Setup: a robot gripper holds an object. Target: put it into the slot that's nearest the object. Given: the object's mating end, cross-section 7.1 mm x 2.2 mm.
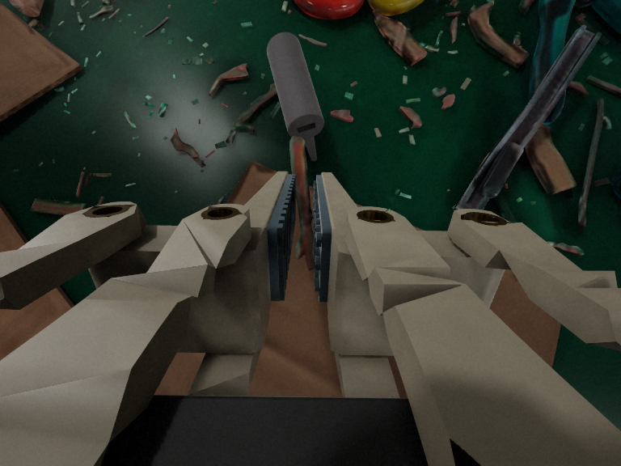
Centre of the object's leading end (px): (296, 136)
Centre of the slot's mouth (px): (306, 127)
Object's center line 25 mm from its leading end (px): (302, 193)
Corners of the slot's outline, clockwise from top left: (296, 128), (314, 122), (315, 127), (298, 133)
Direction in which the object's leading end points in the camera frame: [-0.11, -0.99, 0.05]
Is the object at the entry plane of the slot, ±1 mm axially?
No
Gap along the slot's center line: 8.3 mm
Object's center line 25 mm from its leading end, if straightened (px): (310, 188)
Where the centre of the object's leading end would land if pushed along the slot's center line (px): (291, 120)
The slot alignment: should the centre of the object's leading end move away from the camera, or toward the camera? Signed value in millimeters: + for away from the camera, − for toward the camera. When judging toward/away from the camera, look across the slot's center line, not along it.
8.2
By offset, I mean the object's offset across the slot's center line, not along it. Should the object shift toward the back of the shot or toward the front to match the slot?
Toward the back
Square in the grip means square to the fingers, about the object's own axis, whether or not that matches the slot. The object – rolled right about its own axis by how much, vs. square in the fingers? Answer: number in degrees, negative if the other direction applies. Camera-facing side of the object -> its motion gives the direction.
-8
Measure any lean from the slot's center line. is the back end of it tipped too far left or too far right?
left
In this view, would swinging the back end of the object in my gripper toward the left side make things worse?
Yes
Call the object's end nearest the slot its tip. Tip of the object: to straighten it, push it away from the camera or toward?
Away
